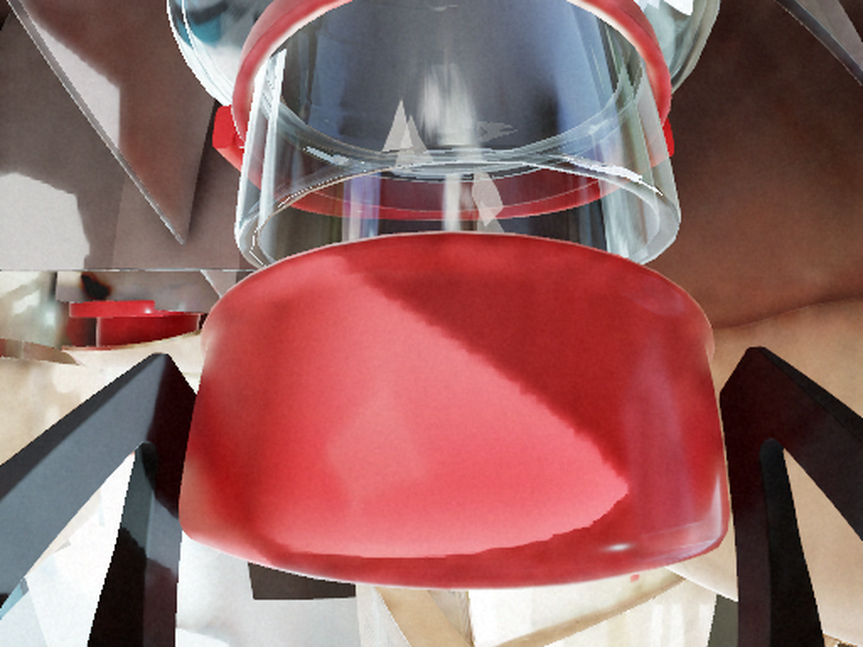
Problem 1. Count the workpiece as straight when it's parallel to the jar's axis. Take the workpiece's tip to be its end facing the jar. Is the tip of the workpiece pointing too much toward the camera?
No
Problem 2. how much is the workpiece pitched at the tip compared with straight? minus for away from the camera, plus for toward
-21.0°
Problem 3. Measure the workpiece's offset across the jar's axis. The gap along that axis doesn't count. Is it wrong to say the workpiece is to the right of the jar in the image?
Yes
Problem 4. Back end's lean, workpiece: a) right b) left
b
